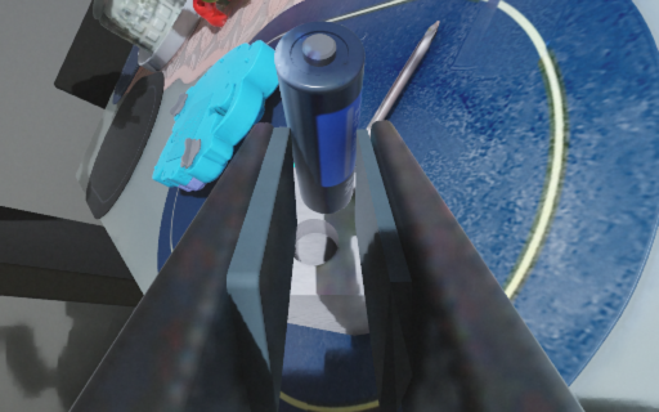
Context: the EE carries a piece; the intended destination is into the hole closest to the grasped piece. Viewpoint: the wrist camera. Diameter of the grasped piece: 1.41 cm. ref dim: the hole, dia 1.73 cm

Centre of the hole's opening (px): (313,241)
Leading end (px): (326,190)
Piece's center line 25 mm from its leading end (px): (323,138)
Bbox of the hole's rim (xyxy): [288, 218, 338, 265]
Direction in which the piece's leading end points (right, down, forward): [0.02, 0.40, 0.92]
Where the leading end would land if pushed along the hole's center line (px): (329,241)

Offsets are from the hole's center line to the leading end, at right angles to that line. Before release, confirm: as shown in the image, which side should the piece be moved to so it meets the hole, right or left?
Left

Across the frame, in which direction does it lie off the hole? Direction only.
right

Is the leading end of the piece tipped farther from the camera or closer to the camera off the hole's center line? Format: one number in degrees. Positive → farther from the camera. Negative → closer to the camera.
5

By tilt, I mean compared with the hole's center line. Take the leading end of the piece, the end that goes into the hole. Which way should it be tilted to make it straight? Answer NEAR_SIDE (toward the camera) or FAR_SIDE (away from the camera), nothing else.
NEAR_SIDE
